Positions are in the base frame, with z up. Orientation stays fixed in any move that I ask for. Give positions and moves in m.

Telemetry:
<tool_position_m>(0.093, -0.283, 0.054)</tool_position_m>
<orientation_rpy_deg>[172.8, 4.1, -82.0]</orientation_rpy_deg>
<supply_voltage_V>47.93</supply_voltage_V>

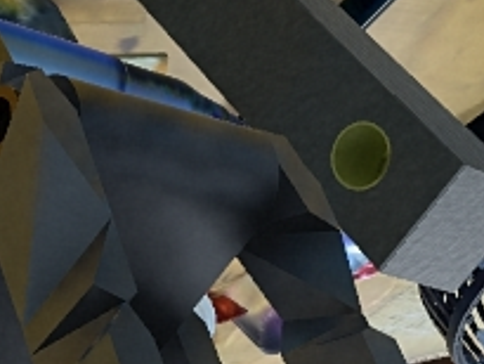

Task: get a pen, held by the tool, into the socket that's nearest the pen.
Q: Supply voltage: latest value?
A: 47.93 V
